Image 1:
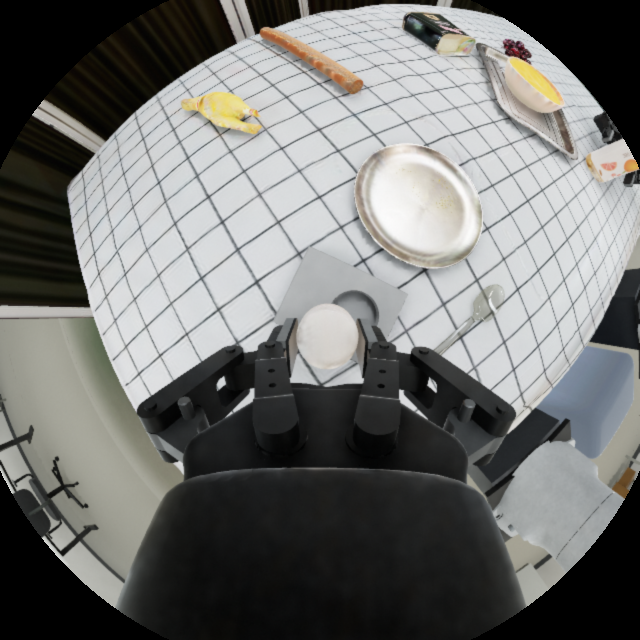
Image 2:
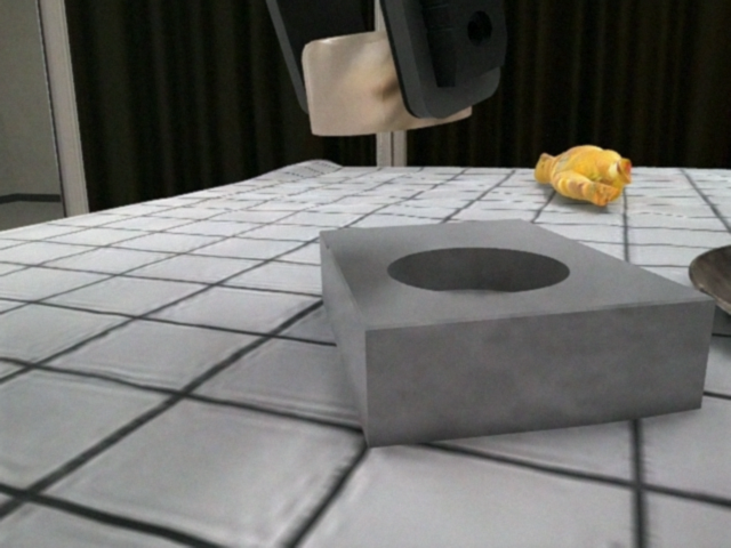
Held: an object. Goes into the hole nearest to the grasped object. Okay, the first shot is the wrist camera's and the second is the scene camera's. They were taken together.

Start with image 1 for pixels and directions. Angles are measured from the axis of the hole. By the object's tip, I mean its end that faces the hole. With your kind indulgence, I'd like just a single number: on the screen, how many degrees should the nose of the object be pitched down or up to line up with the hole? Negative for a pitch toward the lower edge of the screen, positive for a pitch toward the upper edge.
-7°
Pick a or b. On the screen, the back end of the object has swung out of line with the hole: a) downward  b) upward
a
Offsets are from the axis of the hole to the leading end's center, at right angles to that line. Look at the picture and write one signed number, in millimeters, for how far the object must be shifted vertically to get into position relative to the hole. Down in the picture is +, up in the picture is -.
-9 mm
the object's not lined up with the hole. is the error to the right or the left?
to the left
